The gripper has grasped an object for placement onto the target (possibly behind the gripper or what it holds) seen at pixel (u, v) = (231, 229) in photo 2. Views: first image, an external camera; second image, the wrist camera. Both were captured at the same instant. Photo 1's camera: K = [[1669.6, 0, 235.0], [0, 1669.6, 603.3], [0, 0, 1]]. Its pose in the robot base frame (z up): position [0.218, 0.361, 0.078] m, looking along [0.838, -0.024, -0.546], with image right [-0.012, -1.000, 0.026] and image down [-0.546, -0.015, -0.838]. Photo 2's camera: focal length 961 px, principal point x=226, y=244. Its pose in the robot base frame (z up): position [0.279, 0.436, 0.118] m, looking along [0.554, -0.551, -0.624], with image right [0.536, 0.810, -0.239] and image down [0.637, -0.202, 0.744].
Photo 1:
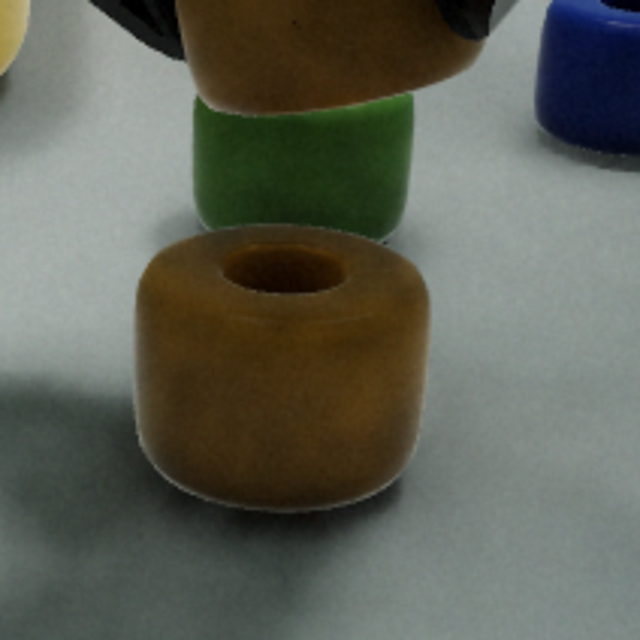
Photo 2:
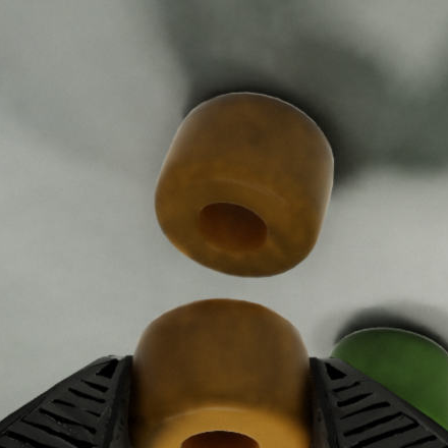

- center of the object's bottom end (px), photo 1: x=342, y=86
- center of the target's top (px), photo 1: x=284, y=267
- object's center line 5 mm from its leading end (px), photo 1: x=334, y=30
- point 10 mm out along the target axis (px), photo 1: x=289, y=161
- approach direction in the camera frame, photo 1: [-0.03, 0.84, 0.55]
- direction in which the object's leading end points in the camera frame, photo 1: [0.17, 0.89, 0.43]
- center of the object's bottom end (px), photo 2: x=221, y=343
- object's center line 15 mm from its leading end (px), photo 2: x=220, y=426
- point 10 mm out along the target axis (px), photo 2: x=216, y=277
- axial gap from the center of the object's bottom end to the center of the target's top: 13.6 mm
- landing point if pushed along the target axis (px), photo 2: x=240, y=278
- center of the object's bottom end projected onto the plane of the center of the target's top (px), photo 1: x=334, y=226
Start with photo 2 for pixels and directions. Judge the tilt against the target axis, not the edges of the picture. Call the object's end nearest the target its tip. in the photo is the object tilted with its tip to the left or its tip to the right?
left
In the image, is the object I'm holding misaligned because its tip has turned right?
No
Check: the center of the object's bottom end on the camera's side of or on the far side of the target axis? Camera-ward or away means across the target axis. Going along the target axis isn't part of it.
far side
